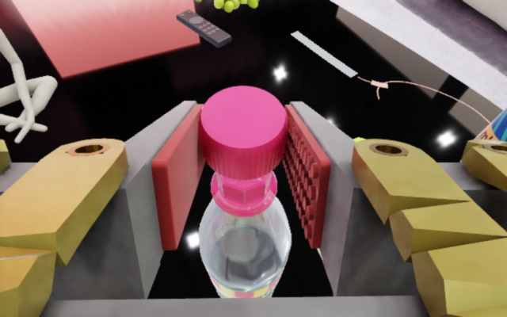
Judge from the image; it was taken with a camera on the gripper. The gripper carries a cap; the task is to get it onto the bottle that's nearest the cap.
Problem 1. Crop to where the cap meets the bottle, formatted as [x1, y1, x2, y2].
[160, 100, 310, 250]
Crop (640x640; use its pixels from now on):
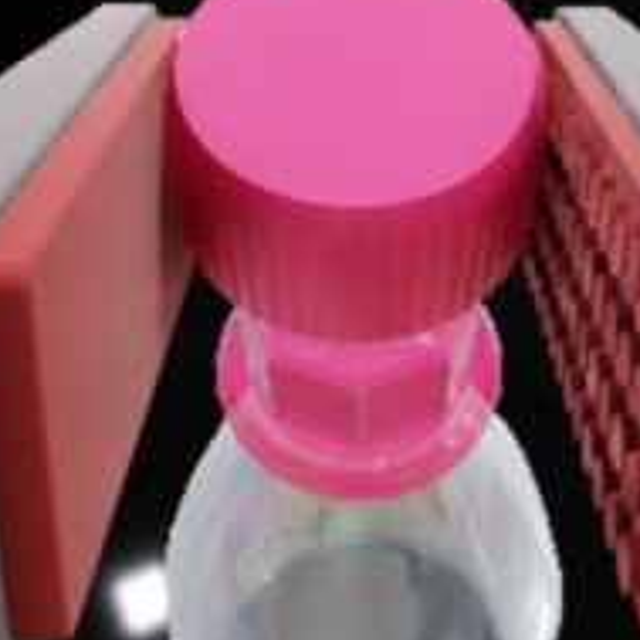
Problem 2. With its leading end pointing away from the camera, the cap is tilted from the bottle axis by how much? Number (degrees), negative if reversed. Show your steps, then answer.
If it were straight, the cap would be seen about 38° from end-on
It's seen about 37° from end-on
Its tail end leans 38 - 37 = 1° towards the camera, so its leading end points away from the camera
Answer: 1
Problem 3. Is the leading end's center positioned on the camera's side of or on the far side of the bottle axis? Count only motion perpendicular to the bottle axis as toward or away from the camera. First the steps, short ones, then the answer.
Leading end at (356,191), bottle at (358,282)
Gap along the axis ≈ 19.9 mm
Pushed straight on, it lands at (358,313)
Its miss has a component of 30.7 px towards the camera
Scale that way ≈ 8.41 px/mm
Offset = 30.7 / 8.41 = 3.7 mm
Answer: camera's side
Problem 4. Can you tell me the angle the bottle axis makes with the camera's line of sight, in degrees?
33 deg
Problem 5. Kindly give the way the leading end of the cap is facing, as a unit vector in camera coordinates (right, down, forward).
[-0.03, 0.57, 0.82]
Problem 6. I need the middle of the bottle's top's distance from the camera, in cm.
12.4 cm
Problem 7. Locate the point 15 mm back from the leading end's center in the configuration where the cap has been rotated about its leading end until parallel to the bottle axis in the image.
(354,70)
